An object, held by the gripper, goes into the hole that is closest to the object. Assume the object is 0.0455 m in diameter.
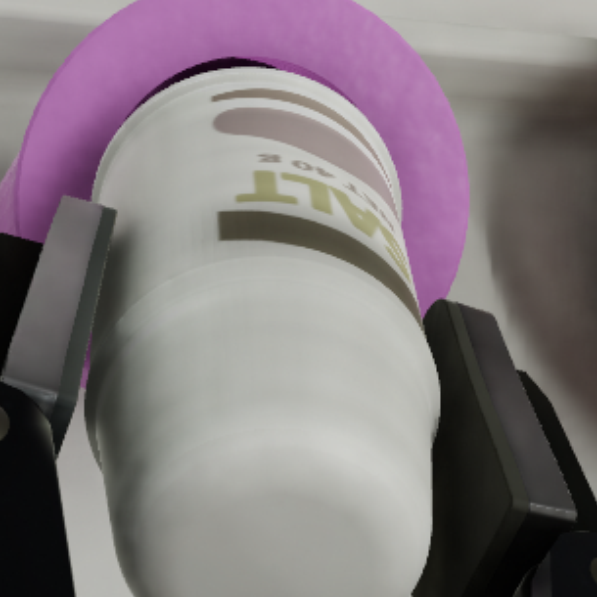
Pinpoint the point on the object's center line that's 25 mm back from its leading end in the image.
(252,297)

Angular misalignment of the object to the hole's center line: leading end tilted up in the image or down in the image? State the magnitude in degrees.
17° up

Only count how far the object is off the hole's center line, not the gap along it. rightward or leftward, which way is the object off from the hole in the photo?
leftward

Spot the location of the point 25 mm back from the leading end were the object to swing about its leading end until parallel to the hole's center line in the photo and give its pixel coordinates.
(269,240)

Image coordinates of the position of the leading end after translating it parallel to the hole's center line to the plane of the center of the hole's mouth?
(238,204)

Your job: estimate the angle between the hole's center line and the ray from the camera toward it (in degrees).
10

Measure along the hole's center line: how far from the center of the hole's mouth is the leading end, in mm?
Unclear from nearly end-on: about 6 to 24 mm. A side view would help.

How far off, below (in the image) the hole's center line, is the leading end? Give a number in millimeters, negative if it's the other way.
0

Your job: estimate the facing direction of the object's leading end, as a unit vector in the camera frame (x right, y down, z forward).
[-0.01, -0.37, 0.93]

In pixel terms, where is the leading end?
(245,212)

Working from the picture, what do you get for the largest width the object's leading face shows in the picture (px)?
306

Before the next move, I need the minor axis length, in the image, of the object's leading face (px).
277

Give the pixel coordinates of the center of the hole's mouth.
(246,204)

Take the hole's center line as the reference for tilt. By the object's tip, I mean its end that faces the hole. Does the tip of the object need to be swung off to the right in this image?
No.

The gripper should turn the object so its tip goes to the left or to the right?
So the tip goes to the left.
